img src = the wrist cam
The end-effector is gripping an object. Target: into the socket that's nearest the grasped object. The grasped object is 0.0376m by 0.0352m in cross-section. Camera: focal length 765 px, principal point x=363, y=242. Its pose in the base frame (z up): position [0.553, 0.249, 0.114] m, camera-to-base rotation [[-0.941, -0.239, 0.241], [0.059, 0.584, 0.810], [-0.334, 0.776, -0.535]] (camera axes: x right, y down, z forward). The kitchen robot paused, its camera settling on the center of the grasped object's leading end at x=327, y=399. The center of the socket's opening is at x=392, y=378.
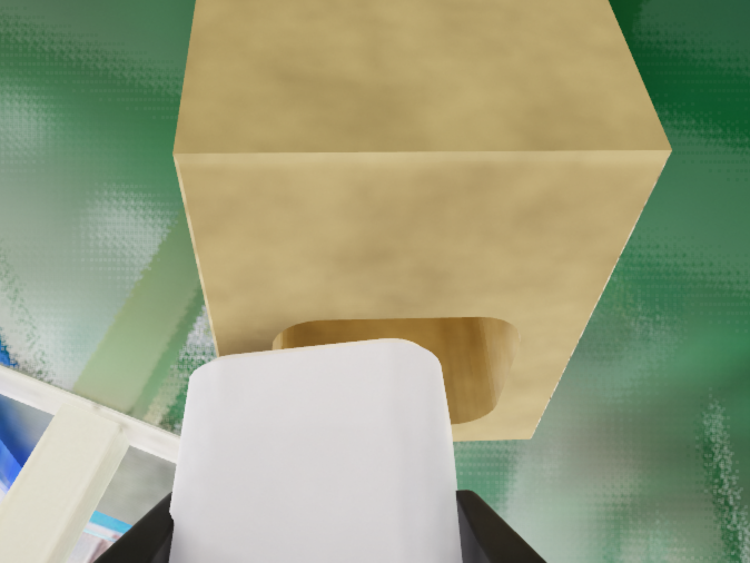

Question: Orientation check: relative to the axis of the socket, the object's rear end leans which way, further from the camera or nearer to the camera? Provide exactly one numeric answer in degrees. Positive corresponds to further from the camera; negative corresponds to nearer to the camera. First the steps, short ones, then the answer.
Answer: If it were straight, the object would be seen about 63° from end-on
It's seen about 61° from end-on
Its rear end leans 63 - 61 = 2° nearer to the camera, so its leading end points further from the camera
Answer: -2
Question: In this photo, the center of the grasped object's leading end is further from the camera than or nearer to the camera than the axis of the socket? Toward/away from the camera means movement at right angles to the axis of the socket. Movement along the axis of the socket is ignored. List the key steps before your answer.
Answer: Leading end at x=327, y=399, socket at x=392, y=378
Gap along the axis ≈ 5.0 mm
Pushed straight in, it lands at x=327, y=372
Its miss has a component of 9.9 px nearer to the camera
Scale that way ≈ 2.96 px/mm
Offset = 9.9 / 2.96 = 3.3 mm
Answer: Nearer
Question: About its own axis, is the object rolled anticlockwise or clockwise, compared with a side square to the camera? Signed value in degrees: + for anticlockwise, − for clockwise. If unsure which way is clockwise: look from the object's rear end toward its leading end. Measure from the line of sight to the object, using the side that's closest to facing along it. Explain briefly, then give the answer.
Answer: Across its leading end, its midline runs from x=216, y=410 to x=442, y=388
Square to the camera, that would run from x=211, y=399 to x=441, y=400
So it's rolled about 12° anticlockwise
Answer: 12
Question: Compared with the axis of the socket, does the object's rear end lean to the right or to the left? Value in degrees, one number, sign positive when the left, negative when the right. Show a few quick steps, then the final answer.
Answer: Leading end at x=327, y=399
20 mm back along its center line: x=325, y=525
If it were straight, that would be at x=330, y=526
The difference has a component of 4.3 px to the left
At about 7.02 px/mm, that's 4.3 / 7.02 = 0.6 mm
Its rear end leans asin(0.6 / 20) = 2° that way, so its leading end points to the right
Answer: 2
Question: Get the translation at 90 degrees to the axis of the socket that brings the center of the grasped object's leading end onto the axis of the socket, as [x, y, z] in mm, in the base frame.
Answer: [-9.9, 3.8, -3.9]
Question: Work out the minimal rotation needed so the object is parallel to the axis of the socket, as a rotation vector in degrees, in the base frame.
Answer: [-2, -2, -1]
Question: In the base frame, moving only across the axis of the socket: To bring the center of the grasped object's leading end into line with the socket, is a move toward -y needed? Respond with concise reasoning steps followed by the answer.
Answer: Move to the right ≈ 10.8 mm, along [-0.92, 0.04, -0.38]
Move further from the camera ≈ 3.3 mm, along [0.02, 1.00, 0.06]
y: 10.8 × 0.04 + 3.3 × 1.0 = 3.7 mm
Answer: No
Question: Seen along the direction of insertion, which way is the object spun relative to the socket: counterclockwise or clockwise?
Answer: It's spun counterclockwise.
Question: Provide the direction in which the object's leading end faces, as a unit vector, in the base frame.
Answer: [0.36, 0.09, -0.93]
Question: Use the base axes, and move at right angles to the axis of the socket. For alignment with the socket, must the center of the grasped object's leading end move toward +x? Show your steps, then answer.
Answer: Move to the right ≈ 10.8 mm, along [-0.92, 0.04, -0.38]
Move further from the camera ≈ 3.3 mm, along [0.02, 1.00, 0.06]
x: 10.8 × -0.92 + 3.3 × 0.02 = -9.9 mm
Answer: No
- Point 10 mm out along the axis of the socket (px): x=397, y=434
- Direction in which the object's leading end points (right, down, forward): [-0.02, -0.76, 0.65]
